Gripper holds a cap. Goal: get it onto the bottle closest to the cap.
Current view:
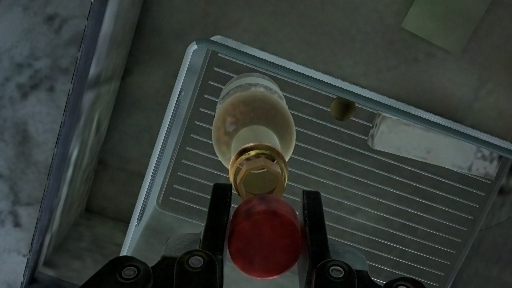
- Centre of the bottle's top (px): (261,187)
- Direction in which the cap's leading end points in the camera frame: [-0.01, -0.27, 0.96]
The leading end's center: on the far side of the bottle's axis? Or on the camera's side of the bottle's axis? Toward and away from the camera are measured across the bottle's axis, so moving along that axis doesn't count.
Far side
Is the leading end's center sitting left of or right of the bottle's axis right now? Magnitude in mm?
0.4 mm left
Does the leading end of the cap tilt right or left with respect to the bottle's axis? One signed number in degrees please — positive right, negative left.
+1
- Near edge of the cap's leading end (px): (260,194)
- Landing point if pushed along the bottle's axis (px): (261,195)
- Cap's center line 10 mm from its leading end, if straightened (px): (266,240)
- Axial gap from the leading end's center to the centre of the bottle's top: 31.0 mm
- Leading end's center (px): (264,227)
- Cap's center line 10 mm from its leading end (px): (265,240)
